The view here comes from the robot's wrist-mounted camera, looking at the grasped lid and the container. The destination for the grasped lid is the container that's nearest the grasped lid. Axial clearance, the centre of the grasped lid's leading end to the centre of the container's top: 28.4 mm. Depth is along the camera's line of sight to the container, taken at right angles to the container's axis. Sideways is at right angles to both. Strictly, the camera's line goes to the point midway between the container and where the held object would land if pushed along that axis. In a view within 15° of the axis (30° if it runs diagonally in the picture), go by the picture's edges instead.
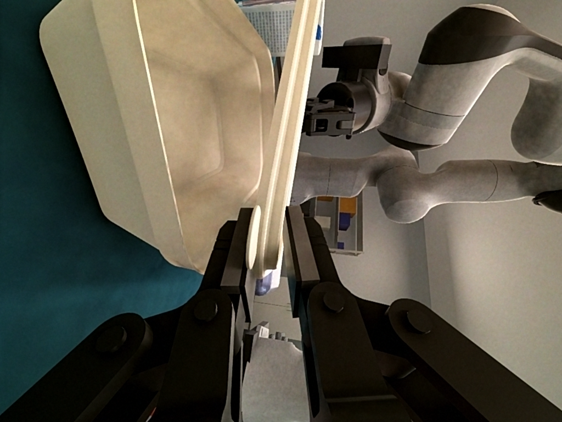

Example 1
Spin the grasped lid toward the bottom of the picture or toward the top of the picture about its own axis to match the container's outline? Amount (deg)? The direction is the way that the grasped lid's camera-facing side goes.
50° up
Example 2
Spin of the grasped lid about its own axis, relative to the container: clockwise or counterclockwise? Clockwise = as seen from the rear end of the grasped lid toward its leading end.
Counterclockwise
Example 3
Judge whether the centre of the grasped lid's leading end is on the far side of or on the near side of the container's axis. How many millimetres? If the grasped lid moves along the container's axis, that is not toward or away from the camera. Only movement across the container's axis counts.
Unclear from this view: somewhere between 9 mm to the near side and 2 mm to the far side. A closer look or another angle would help.
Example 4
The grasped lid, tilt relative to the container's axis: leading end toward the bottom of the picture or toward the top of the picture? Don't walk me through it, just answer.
Up
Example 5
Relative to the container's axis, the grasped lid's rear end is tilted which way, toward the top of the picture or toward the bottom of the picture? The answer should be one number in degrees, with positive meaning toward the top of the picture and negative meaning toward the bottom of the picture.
-6
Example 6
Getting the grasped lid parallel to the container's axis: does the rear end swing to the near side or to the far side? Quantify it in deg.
4° to the near side
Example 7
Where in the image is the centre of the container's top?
[249, 134]
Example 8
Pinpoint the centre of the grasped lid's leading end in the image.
[287, 131]
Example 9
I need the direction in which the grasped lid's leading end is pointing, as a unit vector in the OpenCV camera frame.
[-0.99, -0.16, 0.04]
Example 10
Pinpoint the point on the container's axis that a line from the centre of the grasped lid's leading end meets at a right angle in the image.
[288, 136]
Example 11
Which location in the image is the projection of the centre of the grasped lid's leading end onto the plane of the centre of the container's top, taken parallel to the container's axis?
[246, 129]
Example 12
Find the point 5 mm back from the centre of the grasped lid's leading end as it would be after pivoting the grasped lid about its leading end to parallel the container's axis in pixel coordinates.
[294, 131]
